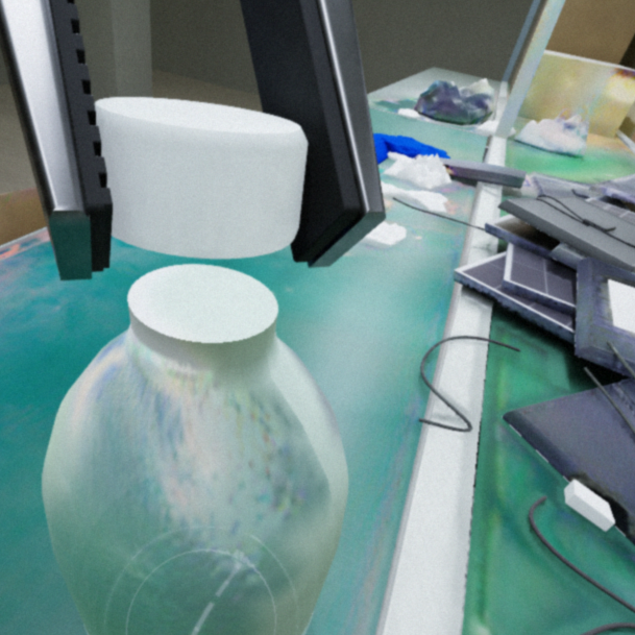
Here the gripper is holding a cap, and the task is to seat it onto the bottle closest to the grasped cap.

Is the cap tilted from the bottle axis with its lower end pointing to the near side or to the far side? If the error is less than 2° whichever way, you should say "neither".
Near side

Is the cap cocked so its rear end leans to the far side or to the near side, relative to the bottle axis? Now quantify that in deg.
5° to the far side

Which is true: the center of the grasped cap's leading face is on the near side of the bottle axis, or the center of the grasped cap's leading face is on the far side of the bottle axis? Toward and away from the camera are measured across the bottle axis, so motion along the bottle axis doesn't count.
Far side

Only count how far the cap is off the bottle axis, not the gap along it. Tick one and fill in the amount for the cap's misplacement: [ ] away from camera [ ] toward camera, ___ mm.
Away from camera, 2 mm

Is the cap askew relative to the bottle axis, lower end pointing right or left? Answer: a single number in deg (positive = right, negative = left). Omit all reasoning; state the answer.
+1

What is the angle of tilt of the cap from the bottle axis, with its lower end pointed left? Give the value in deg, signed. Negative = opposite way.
-1

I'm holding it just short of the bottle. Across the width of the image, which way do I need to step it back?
To the right.
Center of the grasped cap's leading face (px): (200, 222)
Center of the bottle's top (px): (205, 299)
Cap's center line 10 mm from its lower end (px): (201, 161)
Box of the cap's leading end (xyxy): [96, 194, 297, 259]
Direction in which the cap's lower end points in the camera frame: [-0.12, 0.78, 0.61]
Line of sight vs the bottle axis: 59°
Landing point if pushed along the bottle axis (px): (198, 294)
